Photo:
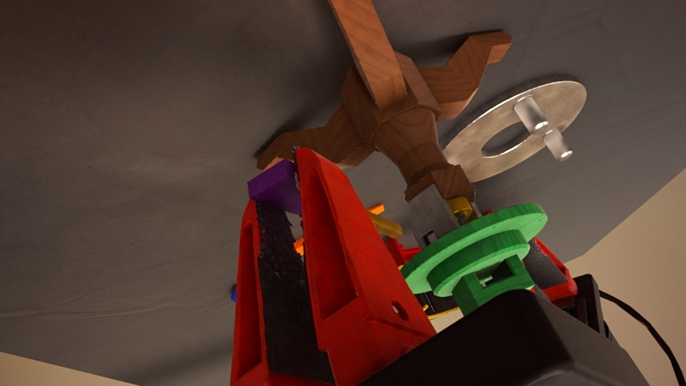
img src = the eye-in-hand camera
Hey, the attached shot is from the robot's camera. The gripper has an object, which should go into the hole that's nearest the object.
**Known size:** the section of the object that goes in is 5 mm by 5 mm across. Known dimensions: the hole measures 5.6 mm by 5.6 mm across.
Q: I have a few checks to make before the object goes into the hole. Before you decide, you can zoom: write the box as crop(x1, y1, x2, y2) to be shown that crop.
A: crop(340, 160, 470, 290)
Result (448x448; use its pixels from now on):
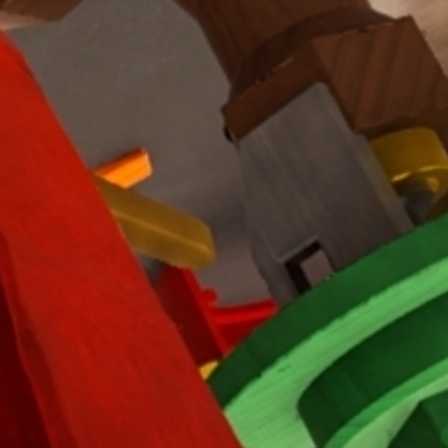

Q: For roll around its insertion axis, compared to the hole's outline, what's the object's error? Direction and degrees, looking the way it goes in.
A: Clockwise 7°

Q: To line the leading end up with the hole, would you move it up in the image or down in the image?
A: Down

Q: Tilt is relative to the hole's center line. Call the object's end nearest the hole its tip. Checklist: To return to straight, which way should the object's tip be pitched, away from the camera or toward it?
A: The tip should be pitched 3° toward the camera.

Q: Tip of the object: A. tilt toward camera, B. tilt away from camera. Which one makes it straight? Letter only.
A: A
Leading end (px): (203, 248)
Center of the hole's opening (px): (308, 271)
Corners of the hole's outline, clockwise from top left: (280, 263), (315, 239), (336, 280), (301, 303)
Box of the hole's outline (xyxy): [280, 239, 336, 303]
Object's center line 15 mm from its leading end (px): (131, 219)
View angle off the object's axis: 34°
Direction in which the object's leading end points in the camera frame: [0.60, 0.27, 0.75]
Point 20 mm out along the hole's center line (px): (217, 270)
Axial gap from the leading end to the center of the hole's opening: 24 mm
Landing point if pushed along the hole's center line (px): (312, 252)
